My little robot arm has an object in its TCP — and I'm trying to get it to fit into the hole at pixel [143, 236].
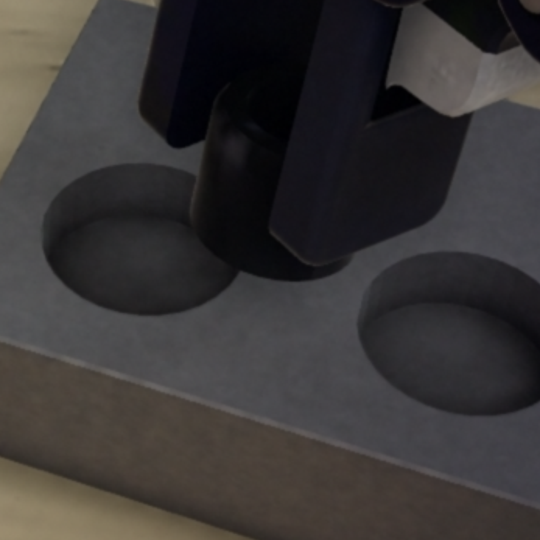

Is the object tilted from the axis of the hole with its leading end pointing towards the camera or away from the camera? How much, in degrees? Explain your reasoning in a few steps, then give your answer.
If it were straight, the object would be seen about 42° from end-on
It's seen about 51° from end-on
Its upper end leans 51 - 42 = 9° away from the camera, so its leading end points towards the camera
Final answer: Towards, 9 degrees

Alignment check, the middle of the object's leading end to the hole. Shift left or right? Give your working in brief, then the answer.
Leading end at [274, 224], hole at [143, 236]
Gap along the axis ≈ 13.2 mm
Pushed straight in, it lands at [263, 295]
Its miss has a component of 125.9 px right
Scale that way ≈ 8.01 px/mm
Offset = 125.9 / 8.01 = 15.7 mm
Final answer: Left

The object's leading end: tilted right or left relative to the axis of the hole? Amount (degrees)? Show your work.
Leading end at [274, 224]
10 mm back along its center line: [291, 159]
If it were straight, that would be at [283, 166]
The difference has a component of 7.2 px right
At about 8.71 px/mm, that's 7.2 / 8.71 = 0.8 mm
Its upper end leans asin(0.8 / 10) = 5° that way, so its leading end points left
Final answer: Left, 5 degrees

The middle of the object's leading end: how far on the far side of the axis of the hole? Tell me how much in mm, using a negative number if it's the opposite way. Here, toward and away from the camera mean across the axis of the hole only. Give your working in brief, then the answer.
Leading end at [274, 224], hole at [143, 236]
Gap along the axis ≈ 13.2 mm
Pushed straight in, it lands at [263, 295]
Its miss has a component of 44.1 px towards the camera
Scale that way ≈ 6.01 px/mm
Offset = 44.1 / 6.01 = 7.3 mm
Final answer: -7.3

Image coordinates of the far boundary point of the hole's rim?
[154, 162]

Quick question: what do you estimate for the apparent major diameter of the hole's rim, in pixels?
206 px

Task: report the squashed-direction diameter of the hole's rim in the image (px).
151 px

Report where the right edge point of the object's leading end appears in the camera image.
[360, 239]

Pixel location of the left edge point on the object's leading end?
[189, 209]

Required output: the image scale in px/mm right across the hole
7.9

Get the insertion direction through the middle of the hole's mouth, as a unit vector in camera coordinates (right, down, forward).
[0.00, 0.66, 0.75]

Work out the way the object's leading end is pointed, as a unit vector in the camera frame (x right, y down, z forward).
[-0.11, 0.74, 0.66]
